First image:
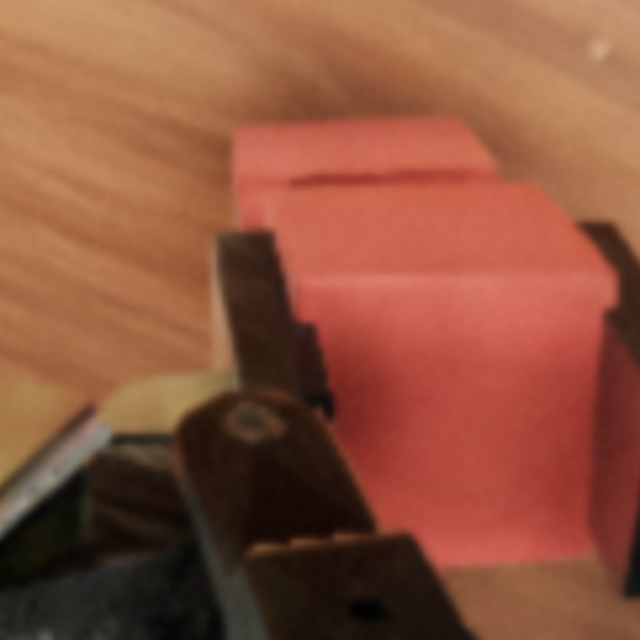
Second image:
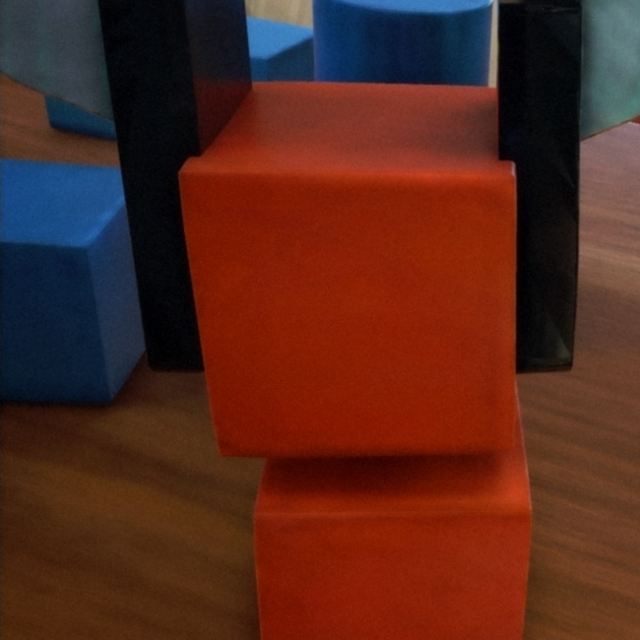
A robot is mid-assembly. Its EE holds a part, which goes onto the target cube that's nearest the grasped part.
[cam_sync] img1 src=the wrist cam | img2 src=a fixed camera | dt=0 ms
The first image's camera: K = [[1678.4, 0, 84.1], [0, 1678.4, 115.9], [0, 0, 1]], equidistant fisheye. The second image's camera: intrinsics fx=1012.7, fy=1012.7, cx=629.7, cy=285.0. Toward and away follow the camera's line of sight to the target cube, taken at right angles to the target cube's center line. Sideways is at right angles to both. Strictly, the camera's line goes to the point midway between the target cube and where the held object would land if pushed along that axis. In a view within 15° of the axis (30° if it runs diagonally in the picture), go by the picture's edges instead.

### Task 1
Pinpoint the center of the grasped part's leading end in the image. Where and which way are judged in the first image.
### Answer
[397, 312]
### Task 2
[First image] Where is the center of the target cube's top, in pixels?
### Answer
[374, 301]
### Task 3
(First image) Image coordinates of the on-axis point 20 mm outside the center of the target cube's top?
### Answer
[393, 359]
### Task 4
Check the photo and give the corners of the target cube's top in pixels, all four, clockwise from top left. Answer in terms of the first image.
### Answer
[236, 178], [499, 161], [503, 418], [250, 435]
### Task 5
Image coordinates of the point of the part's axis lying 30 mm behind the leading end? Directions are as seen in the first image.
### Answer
[453, 422]
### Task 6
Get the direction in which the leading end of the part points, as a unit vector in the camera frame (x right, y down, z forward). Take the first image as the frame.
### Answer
[0.01, -0.22, 0.98]
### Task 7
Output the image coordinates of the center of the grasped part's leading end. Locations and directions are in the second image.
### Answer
[383, 382]
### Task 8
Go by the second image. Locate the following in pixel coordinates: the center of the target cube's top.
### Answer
[400, 427]
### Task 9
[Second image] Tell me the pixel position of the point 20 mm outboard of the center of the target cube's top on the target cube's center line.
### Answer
[402, 277]
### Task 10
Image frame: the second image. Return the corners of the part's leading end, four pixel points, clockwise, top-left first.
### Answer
[275, 320], [513, 320], [515, 456], [216, 461]
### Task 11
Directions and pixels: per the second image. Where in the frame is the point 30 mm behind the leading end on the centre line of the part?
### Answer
[368, 125]
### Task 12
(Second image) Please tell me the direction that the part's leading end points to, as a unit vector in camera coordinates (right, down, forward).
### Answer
[-0.06, 0.89, 0.45]
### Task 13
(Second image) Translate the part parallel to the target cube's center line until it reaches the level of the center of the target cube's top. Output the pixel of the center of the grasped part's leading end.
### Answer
[383, 431]
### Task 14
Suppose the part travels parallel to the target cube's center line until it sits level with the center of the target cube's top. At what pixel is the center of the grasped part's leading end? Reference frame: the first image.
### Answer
[390, 294]
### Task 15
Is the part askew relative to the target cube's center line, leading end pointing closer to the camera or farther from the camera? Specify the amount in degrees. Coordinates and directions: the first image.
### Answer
Closer, 4 degrees
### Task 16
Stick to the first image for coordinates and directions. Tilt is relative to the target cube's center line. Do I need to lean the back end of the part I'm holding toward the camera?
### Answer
Yes.
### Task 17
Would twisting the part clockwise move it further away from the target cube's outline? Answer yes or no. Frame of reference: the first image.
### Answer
Yes
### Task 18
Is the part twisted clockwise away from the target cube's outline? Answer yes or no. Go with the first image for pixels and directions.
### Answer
Yes
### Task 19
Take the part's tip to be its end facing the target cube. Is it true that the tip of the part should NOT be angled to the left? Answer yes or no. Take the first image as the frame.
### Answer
yes
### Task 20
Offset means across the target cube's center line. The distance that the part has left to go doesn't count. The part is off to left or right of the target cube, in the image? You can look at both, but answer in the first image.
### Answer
Right
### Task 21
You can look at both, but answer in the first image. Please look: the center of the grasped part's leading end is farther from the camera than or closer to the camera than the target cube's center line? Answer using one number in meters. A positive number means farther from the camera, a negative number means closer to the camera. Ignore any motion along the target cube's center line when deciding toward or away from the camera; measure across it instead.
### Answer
-0.0001
